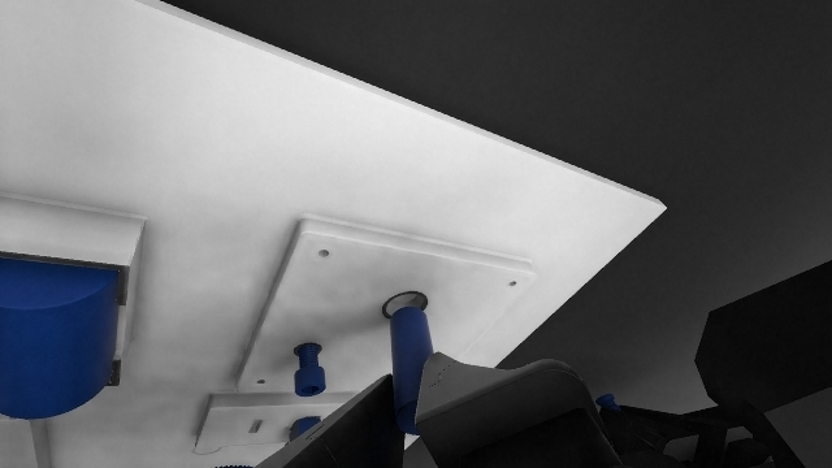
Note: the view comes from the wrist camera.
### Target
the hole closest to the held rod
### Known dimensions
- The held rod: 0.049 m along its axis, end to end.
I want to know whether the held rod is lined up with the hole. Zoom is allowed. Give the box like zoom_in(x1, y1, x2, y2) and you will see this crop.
zoom_in(370, 270, 540, 440)
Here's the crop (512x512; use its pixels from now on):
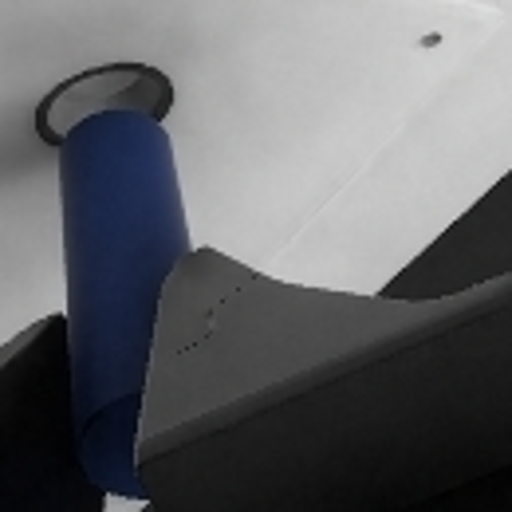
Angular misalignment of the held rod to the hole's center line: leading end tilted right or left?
right
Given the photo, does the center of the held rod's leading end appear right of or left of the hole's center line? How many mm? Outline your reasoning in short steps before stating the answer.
Leading end at (115, 153), hole at (105, 108)
Gap along the axis ≈ 7.9 mm
Pushed straight in, it lands at (102, 108)
Its miss has a component of 2.0 px left
Scale that way ≈ 6.91 px/mm
Offset = 2.0 / 6.91 = 0.3 mm
So: left, 0.3 mm
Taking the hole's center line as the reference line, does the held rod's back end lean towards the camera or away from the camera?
towards
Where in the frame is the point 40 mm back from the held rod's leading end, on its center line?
(143, 380)
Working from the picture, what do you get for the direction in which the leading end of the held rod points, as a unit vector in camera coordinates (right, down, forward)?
[-0.10, -0.42, 0.90]
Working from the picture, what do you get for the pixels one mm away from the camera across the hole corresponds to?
3.9
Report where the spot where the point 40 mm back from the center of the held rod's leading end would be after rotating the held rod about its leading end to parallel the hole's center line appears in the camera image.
(194, 439)
